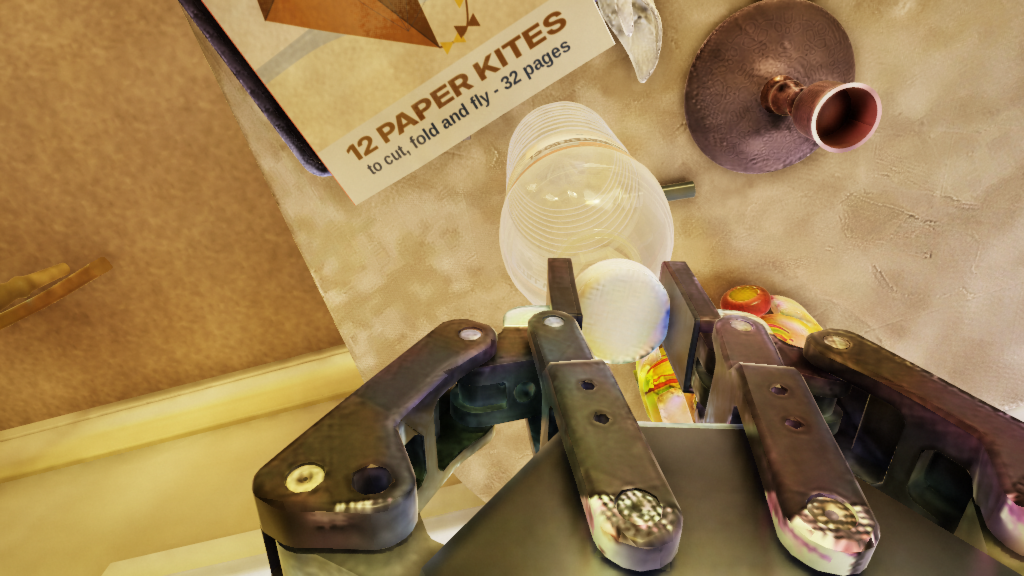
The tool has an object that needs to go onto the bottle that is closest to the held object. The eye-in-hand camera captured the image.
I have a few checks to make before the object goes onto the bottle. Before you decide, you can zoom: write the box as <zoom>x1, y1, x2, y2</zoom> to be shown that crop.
<zoom>530, 220, 710, 400</zoom>
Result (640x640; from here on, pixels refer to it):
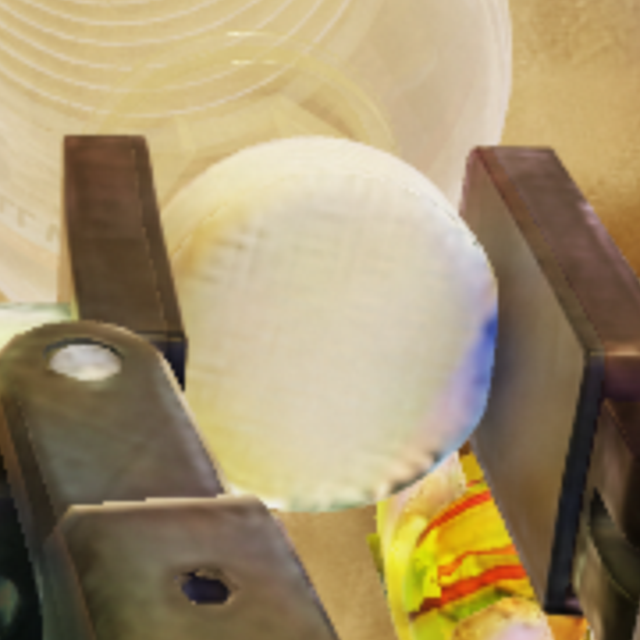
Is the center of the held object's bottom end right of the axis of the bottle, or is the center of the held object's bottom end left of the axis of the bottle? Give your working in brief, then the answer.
Leading end at x=302, y=307, bottle at x=255, y=252
Gap along the axis ≈ 8.3 mm
Pushed straight on, it lands at x=287, y=262
Its miss has a component of 27.9 px right
Scale that way ≈ 11.73 px/mm
Offset = 27.9 / 11.73 = 2.4 mm
Answer: right
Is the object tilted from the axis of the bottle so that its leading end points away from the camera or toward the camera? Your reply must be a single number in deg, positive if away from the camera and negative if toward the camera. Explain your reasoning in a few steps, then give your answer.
Leading end at x=302, y=307
10 mm back along its center line: x=323, y=347
If it were straight, that would be at x=322, y=366
The difference has a component of 16.6 px toward the camera
At about 11.08 px/mm, that's 16.6 / 11.08 = 1.5 mm
Its tail end leans asin(1.5 / 10) = 9° that way, so its leading end points away from the camera
Answer: 9
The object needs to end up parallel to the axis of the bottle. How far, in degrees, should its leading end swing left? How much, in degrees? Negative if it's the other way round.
-3
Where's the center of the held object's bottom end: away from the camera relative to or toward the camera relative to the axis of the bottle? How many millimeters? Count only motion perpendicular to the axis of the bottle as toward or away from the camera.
away, 1.9 mm
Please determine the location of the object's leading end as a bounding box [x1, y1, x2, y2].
[126, 135, 479, 470]
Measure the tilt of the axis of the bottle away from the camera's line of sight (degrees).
27°
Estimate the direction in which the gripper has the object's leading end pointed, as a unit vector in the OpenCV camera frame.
[0.01, -0.29, 0.96]
